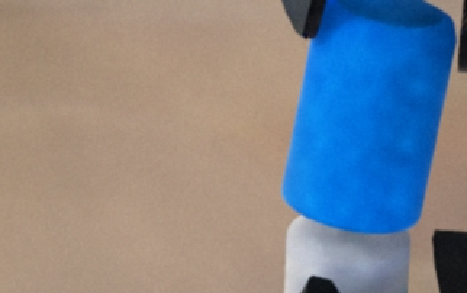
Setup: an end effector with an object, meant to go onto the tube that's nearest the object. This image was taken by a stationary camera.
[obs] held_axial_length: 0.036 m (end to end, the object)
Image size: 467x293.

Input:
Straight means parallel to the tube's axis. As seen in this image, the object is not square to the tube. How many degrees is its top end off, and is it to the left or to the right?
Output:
8 degrees, to the right

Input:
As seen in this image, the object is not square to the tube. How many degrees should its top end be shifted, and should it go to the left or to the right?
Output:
8 degrees, to the left

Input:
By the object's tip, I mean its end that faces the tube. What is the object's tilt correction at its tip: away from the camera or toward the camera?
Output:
The tip needs 8° away from the camera.

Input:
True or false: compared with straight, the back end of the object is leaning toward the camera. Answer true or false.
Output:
false
